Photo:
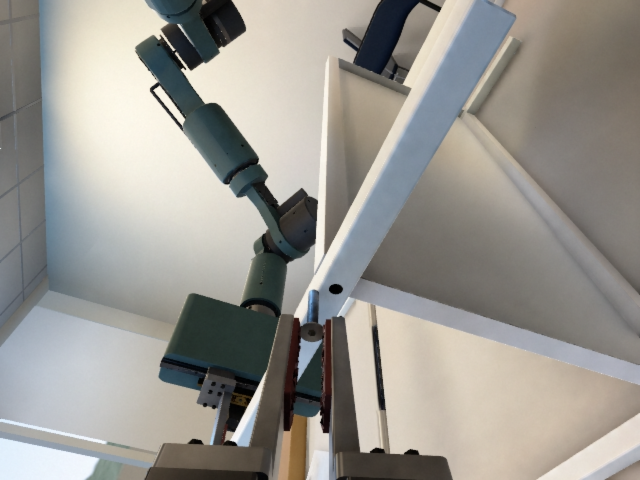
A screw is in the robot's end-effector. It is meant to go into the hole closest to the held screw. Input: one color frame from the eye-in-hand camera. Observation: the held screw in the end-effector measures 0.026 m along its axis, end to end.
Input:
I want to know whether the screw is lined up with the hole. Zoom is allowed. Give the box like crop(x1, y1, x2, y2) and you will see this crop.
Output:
crop(270, 250, 370, 350)
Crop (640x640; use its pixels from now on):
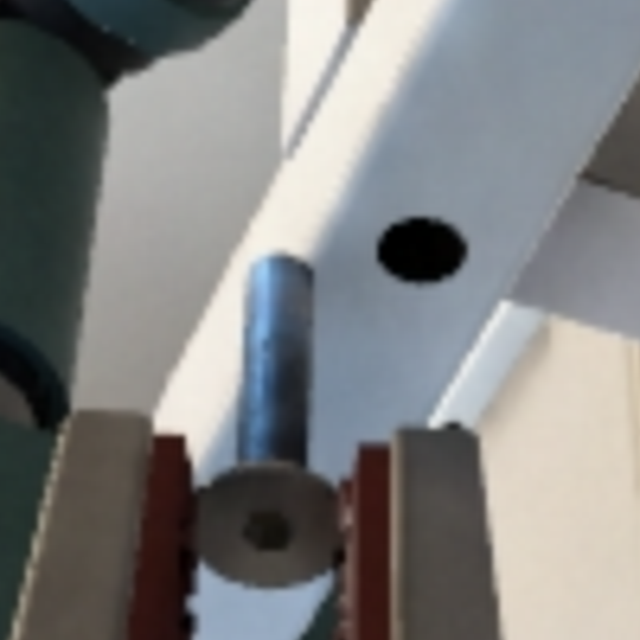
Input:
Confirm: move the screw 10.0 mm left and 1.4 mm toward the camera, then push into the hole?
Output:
Not yet. That move goes the wrong way. Swing the screw's tail end 4° away from the camera, pivoting on its leading end. Move the screw 10.0 mm right and 1.4 mm toward the camera. Then push it straight in.
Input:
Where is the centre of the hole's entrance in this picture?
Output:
(422, 251)
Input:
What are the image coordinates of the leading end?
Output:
(280, 274)
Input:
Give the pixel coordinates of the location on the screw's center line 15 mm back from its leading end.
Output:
(274, 415)
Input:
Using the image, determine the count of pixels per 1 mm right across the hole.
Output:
14.2
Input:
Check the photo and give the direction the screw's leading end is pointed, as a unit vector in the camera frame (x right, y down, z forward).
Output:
[0.02, -0.51, 0.86]
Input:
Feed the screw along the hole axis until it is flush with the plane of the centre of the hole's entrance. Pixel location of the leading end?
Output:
(281, 263)
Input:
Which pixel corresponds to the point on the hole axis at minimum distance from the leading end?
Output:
(422, 261)
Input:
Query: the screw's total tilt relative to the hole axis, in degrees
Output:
4
